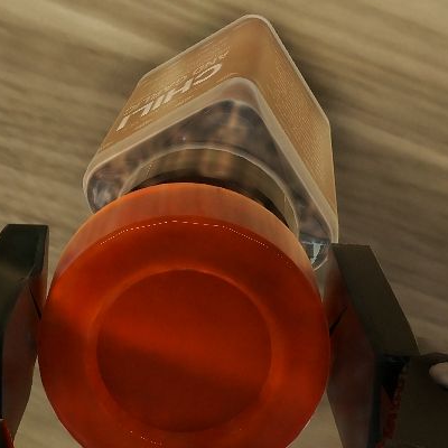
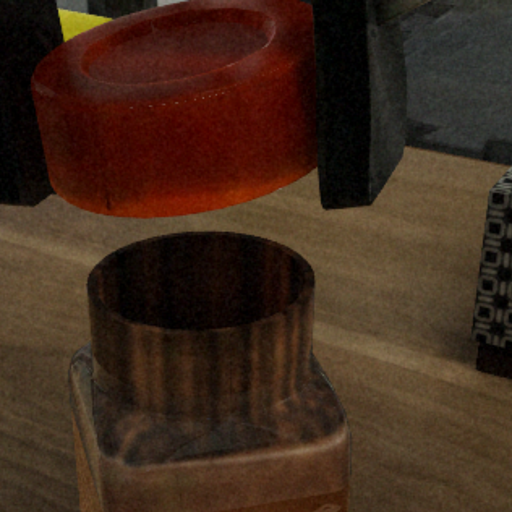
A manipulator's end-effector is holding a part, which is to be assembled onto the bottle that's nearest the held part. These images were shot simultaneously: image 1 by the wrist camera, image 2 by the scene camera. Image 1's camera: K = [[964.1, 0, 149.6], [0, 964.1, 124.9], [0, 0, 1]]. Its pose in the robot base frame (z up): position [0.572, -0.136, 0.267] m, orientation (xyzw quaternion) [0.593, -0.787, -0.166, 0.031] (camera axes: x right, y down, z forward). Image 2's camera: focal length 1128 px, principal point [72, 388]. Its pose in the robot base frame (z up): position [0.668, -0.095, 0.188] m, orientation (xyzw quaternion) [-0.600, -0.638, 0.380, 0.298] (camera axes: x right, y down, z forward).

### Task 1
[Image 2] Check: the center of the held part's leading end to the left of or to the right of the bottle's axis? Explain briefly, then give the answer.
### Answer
Leading end at [192, 149], bottle at [199, 278]
Gap along the axis ≈ 22.8 mm
Pushed straight on, it lands at [195, 283]
Its miss has a component of 4.1 px left
Scale that way ≈ 6.17 px/mm
Offset = 4.1 / 6.17 = 0.7 mm
Final answer: Left
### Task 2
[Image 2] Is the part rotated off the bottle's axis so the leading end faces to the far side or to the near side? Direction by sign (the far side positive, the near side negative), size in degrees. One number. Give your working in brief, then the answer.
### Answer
If it were straight, the part would be seen about 69° from end-on
It's seen about 67° from end-on
Its back end leans 69 - 67 = 2° to the near side, so its leading end points to the far side
Final answer: 2
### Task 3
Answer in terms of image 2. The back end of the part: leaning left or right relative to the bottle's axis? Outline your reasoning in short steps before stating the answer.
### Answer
Leading end at [192, 149]
10 mm back along its center line: [182, 86]
If it were straight, that would be at [191, 84]
The difference has a component of 8.7 px left
At about 6.85 px/mm, that's 8.7 / 6.85 = 1.3 mm
Its back end leans asin(1.3 / 10) = 7° that way, so its leading end points right
Final answer: Left
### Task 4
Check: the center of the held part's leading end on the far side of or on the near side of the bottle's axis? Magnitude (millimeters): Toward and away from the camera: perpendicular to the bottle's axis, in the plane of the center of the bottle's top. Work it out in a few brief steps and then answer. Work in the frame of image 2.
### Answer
Image 2: leading end at [192, 149], bottle at [199, 278]
Image 1: leading end at [183, 312], bottle at [197, 262]
Let g be the gap along the axis, d the offset away from image 2's camera, and s the offset to the right in image 2
s ≈ -0.7 mm
In image 2 it looks 19.5 mm out along the axis: 0.89 g + 0.45 d = 19.5
In image 1 it looks 8.4 mm out along the axis: 0.44 g + 0.78 d + 0.44 s = 8.4
Solving: g = 22.8 mm, d = -1.7 mm
Final answer: 1.7 mm to the near side
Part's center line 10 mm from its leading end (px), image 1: [183, 339]
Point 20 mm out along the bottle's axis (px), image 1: [184, 313]
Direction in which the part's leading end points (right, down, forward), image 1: [0.04, -0.22, 0.97]
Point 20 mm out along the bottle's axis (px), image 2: [197, 162]
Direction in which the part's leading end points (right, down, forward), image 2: [0.21, 0.81, 0.55]
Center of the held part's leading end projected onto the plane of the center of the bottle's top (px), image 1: [197, 253]
